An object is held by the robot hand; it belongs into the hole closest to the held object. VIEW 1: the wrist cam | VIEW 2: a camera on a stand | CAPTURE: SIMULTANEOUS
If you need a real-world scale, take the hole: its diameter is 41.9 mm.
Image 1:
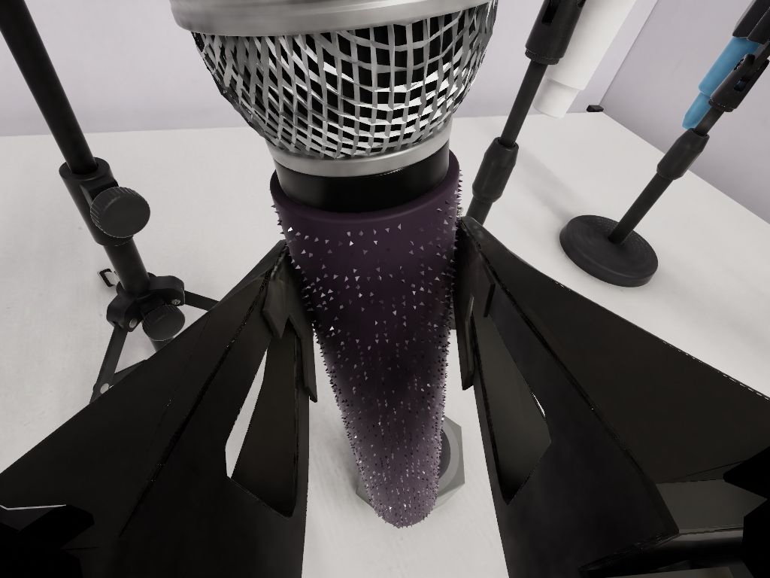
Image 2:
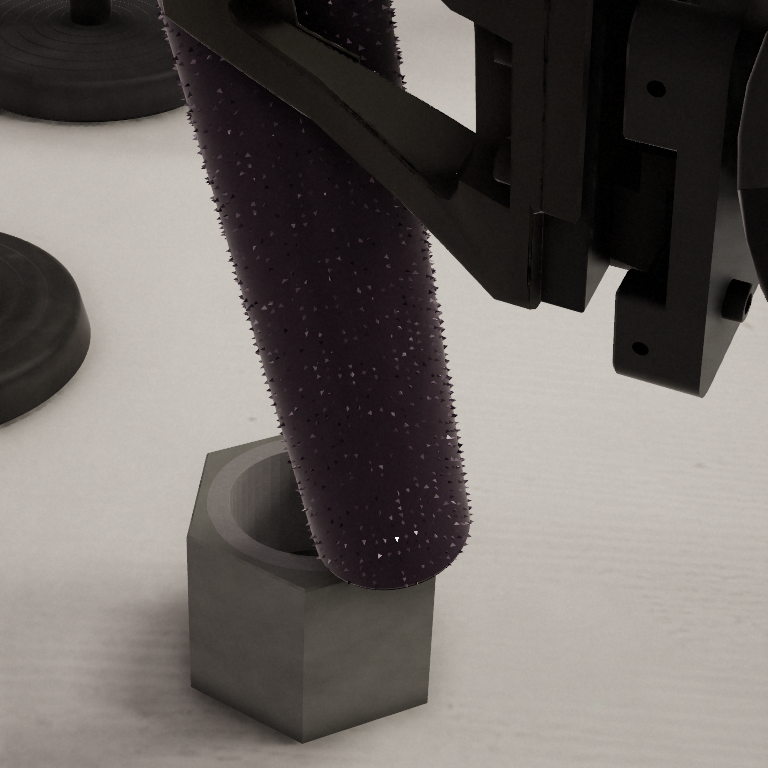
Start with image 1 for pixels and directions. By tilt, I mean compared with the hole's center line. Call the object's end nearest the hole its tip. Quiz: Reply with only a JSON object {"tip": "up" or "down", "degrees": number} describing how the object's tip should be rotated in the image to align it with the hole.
{"tip": "up", "degrees": 5}
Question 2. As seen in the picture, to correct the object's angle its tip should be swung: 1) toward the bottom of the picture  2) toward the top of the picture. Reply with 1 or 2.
2
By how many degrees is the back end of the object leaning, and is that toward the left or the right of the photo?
14°, toward the left.
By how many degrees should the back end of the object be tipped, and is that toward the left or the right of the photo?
14°, toward the right.
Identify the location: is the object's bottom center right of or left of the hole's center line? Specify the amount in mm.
Left, 10.3 mm
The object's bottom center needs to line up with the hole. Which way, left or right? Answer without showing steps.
Right
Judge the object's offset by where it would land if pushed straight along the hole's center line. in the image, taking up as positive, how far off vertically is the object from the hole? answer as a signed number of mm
-25.6 mm
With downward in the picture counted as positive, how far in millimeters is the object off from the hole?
+25.6 mm
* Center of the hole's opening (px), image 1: x=416, y=447
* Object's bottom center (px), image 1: x=402, y=489
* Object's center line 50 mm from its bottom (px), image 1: x=397, y=447
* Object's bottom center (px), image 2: x=393, y=532
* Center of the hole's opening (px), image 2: x=318, y=500
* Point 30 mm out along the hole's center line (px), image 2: x=320, y=394
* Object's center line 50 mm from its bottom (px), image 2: x=356, y=369
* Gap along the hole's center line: 8.0 mm
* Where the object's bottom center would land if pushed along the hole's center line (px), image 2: x=391, y=560
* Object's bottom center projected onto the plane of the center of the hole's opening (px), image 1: x=399, y=494
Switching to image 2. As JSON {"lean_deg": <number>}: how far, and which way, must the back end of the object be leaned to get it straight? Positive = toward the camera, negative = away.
{"lean_deg": -10}
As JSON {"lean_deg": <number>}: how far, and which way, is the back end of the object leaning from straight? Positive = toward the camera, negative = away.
{"lean_deg": 10}
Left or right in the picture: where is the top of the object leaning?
Left
